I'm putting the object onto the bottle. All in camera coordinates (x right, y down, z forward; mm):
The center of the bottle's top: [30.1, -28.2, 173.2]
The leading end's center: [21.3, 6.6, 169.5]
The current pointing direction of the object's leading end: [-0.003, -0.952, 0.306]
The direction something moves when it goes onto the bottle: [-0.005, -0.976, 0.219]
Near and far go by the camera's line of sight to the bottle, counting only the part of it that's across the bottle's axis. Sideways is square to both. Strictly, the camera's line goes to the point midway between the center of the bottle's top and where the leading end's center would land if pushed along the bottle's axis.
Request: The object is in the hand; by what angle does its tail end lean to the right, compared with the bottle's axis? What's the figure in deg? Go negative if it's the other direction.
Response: 1
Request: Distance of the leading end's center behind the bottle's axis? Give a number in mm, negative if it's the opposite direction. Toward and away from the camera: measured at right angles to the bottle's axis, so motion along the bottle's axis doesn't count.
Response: 2.5
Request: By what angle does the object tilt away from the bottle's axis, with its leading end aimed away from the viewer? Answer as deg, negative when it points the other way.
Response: 5
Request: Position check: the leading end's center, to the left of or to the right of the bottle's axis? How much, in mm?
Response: Left, 9.5 mm
